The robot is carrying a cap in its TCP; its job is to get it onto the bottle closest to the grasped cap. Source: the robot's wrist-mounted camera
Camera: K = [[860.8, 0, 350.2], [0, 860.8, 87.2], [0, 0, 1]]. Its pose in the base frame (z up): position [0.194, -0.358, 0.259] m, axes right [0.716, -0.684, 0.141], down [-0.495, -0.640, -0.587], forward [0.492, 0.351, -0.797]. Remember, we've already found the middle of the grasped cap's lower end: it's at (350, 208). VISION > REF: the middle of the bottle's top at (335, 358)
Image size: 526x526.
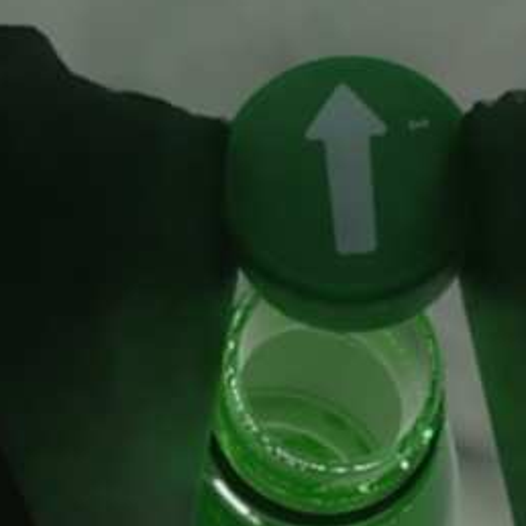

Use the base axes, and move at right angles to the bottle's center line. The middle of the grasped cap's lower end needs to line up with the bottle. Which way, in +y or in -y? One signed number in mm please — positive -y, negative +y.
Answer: 11

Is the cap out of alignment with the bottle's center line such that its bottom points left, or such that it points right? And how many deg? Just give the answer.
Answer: right, 6°

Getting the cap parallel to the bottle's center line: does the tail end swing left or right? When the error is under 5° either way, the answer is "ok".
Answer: right

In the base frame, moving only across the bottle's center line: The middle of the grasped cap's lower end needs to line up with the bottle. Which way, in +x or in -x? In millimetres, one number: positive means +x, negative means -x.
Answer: -13

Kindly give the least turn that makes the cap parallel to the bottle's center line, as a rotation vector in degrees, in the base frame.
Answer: [1, 12, 0]

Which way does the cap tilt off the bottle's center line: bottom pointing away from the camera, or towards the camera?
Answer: away

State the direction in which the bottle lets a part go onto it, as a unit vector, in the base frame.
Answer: [0.00, 0.00, -1.00]

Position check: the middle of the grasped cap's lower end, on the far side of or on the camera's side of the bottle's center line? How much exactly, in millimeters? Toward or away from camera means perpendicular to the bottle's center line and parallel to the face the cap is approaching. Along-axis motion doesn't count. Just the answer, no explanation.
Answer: far side, 17 mm

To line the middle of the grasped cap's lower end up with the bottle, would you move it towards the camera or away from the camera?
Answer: towards

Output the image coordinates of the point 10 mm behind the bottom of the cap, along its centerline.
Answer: (349, 175)

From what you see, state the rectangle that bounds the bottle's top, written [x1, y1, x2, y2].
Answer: [224, 257, 443, 476]

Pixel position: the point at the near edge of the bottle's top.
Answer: (299, 471)

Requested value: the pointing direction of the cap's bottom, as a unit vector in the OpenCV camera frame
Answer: [0.01, 0.49, 0.87]

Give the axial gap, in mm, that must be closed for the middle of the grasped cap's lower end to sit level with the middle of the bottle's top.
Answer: 4 mm

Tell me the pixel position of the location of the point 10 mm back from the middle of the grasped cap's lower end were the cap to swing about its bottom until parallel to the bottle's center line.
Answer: (363, 166)

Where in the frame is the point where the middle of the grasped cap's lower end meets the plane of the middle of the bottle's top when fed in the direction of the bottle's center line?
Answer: (346, 222)

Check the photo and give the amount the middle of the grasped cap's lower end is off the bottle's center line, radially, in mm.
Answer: 17 mm
